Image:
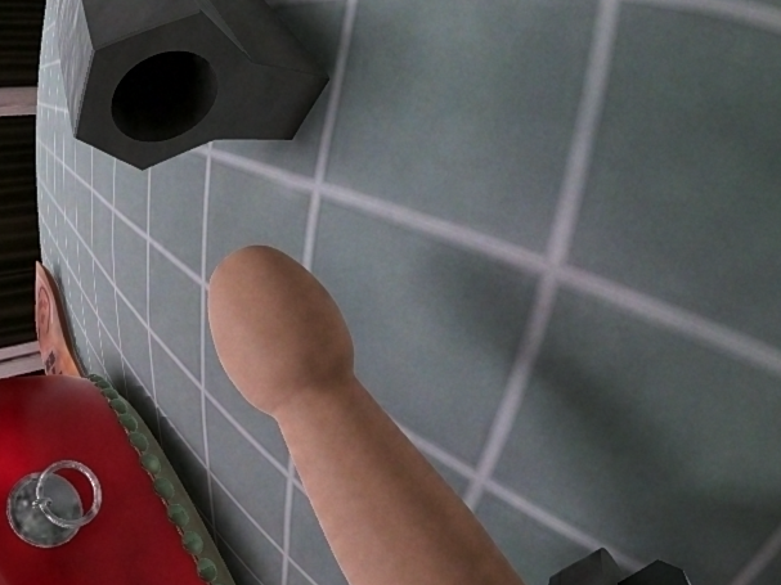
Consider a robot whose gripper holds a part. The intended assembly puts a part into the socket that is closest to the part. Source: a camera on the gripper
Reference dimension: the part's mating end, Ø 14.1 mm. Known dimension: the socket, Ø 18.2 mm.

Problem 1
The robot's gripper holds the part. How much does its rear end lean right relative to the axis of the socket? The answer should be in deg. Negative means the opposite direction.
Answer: 1
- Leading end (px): [238, 259]
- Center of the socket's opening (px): [165, 99]
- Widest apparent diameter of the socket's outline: 113 px
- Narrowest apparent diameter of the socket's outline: 83 px
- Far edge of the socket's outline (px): [181, 134]
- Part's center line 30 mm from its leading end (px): [375, 494]
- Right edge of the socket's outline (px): [217, 75]
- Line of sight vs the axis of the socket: 40°
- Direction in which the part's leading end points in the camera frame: [-0.52, -0.78, 0.33]
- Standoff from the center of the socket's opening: 33.8 mm
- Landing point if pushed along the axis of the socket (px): [159, 89]
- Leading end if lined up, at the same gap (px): [245, 266]
